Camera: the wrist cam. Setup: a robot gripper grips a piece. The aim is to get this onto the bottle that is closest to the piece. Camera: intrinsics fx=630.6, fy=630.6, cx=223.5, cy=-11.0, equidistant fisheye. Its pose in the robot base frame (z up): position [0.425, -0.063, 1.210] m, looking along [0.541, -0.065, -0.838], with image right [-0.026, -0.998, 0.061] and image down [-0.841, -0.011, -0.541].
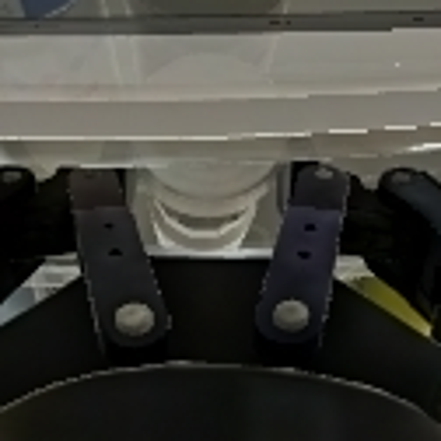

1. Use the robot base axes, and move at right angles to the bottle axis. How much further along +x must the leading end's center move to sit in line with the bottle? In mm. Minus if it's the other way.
+2.6
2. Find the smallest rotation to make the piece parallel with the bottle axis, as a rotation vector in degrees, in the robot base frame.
[1, -1, 0]
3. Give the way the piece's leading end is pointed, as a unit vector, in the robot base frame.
[-0.02, -0.02, -1.00]
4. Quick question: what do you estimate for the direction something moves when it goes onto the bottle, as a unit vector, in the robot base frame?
[0.00, 0.00, -1.00]
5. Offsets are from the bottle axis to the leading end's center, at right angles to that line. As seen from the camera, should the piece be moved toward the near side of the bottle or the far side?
far
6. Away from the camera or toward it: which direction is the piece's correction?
Away from the camera.
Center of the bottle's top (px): (204, 181)
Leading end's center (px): (208, 145)
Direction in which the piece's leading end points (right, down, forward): [-0.04, 0.55, 0.83]
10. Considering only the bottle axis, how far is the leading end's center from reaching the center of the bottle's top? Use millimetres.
Hard to tell at this size: about 32 to 56 mm. A closer look would help.
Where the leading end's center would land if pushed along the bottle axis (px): (203, 187)
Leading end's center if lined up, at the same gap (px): (210, 137)
